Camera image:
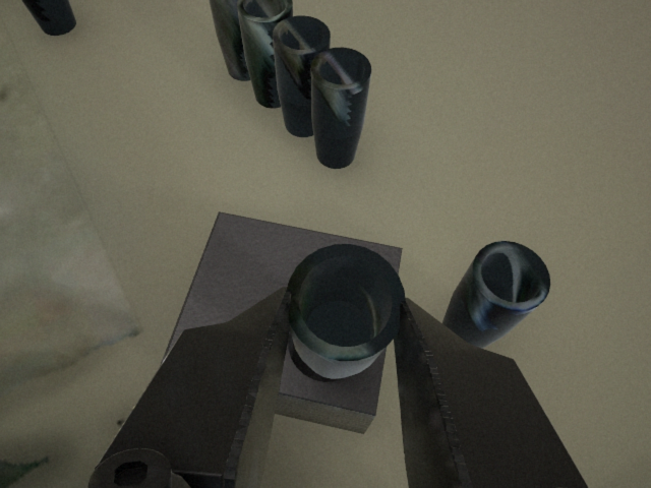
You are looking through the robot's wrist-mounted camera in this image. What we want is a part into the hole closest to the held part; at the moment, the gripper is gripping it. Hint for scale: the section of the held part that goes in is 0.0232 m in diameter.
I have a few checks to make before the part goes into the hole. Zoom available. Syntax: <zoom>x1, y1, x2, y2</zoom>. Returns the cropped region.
<zoom>170, 160, 470, 460</zoom>
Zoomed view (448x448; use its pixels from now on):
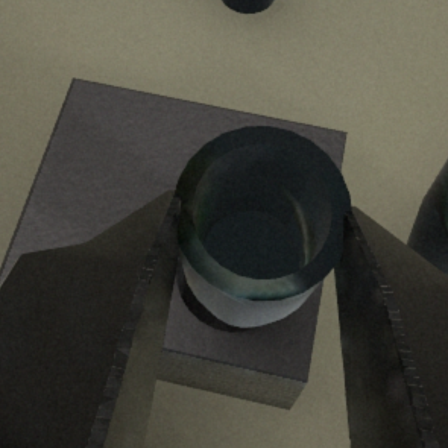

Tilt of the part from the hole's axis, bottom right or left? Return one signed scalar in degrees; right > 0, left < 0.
-1

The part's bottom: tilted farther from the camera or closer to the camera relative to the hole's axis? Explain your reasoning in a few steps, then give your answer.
If it were straight, the part would be seen about 17° from end-on
It's seen about 10° from end-on
Its rear end leans 17 - 10 = 7° closer to the camera, so its bottom points farther from the camera
Final answer: farther

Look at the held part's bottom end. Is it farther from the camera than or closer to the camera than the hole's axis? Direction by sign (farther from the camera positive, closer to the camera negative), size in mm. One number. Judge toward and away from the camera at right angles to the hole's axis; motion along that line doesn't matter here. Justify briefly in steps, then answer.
Bottom at [245, 278], hole at [235, 272]
Gap along the axis ≈ 8.0 mm
Pushed straight in, it lands at [243, 290]
Its miss has a component of 16.4 px closer to the camera
Scale that way ≈ 4.7 px/mm
Offset = 16.4 / 4.7 = 3.5 mm
Final answer: -3.5

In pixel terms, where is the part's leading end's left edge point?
[197, 272]

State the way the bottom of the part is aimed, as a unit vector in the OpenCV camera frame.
[-0.03, 0.37, 0.93]
